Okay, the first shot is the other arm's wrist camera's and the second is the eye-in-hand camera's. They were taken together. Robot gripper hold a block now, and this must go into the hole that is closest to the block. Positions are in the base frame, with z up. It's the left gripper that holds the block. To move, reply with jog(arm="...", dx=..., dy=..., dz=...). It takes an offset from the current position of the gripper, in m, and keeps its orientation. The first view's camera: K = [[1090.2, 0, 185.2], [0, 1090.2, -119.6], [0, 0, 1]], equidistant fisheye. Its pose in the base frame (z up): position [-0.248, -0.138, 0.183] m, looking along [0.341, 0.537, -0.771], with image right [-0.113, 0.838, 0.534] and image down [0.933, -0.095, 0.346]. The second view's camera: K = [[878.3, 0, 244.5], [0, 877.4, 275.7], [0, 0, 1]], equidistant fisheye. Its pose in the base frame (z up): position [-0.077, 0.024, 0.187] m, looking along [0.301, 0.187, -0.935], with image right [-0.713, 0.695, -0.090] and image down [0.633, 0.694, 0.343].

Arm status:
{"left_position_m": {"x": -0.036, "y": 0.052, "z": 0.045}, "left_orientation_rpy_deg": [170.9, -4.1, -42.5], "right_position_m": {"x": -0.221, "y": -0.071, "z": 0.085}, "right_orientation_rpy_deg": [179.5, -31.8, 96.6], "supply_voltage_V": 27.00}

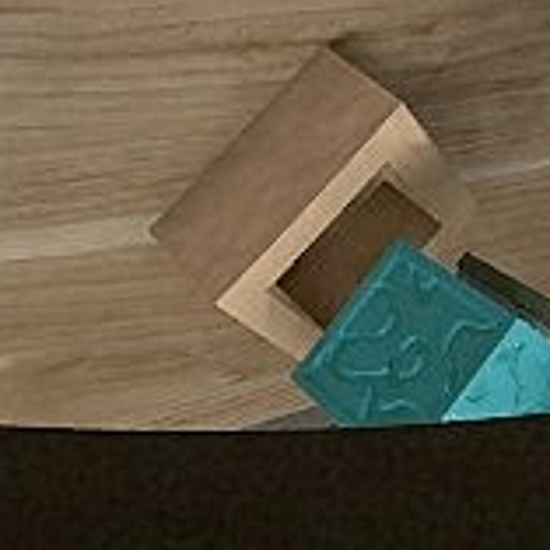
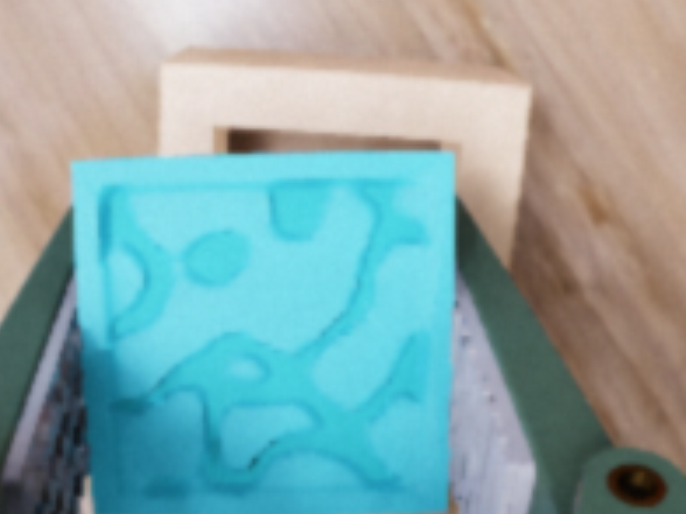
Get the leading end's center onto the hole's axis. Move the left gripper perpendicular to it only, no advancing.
jog(arm="left", dx=-0.007, dy=0.010, dz=0.000)
